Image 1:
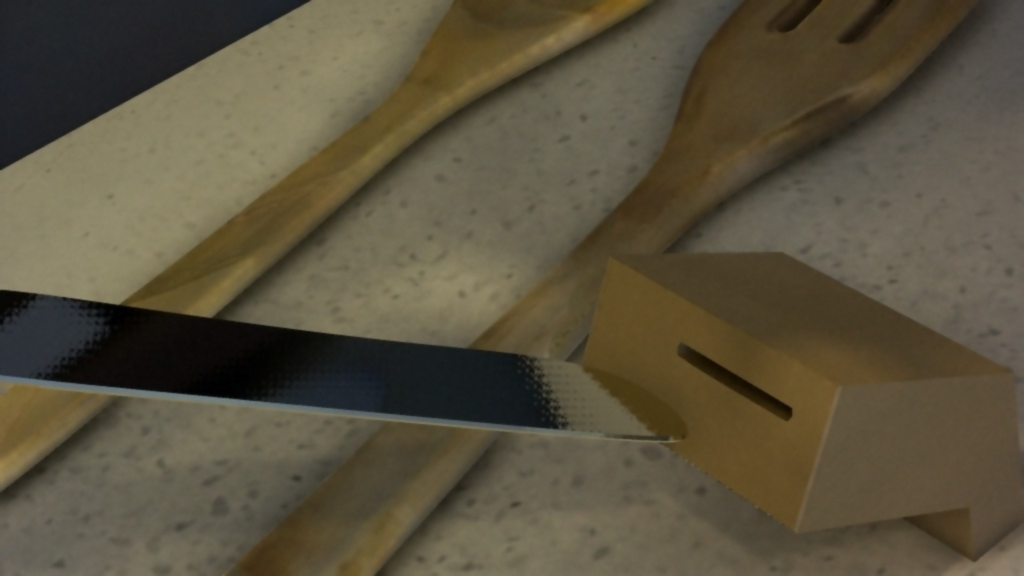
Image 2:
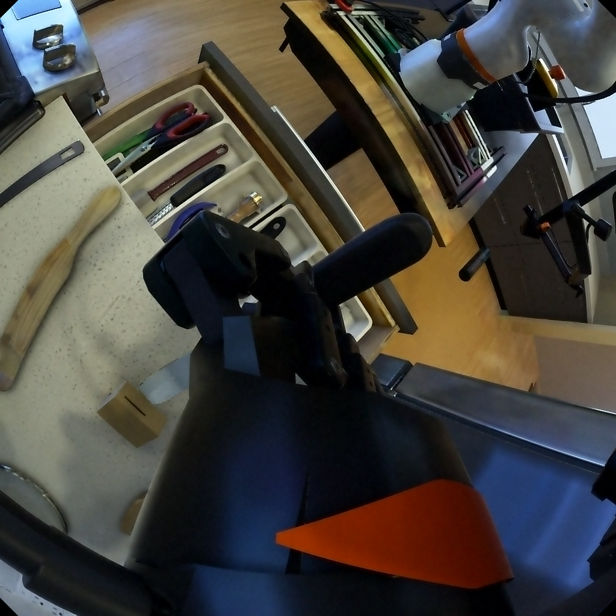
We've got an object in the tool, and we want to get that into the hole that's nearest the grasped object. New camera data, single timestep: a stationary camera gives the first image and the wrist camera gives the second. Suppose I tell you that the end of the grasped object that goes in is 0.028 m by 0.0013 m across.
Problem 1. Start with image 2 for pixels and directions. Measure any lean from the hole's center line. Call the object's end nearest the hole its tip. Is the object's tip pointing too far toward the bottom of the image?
No
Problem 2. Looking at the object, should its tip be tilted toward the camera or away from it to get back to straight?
toward
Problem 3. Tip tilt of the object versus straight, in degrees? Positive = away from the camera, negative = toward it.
+7°
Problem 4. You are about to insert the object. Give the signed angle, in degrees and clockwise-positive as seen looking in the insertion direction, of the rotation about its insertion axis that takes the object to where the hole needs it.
-4°
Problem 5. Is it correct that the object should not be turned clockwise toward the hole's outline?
Yes
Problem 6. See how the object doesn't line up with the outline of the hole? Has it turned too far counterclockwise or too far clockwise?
clockwise
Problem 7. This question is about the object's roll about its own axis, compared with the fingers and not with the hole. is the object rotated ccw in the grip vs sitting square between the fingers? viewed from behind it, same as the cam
no
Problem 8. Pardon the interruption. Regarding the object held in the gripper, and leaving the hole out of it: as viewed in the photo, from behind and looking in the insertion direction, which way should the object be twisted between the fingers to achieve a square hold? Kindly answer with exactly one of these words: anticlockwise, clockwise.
anticlockwise
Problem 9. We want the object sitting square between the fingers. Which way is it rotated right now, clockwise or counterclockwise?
Right now it's rotated clockwise, by 5°.
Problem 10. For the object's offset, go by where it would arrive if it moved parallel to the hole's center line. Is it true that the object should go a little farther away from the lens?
No
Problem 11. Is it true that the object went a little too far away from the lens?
Yes
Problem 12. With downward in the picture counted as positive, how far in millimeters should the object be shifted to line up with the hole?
+2.2 mm
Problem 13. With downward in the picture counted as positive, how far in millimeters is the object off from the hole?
-2.2 mm
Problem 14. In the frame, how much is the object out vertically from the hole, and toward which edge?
2.2 mm, toward the top edge
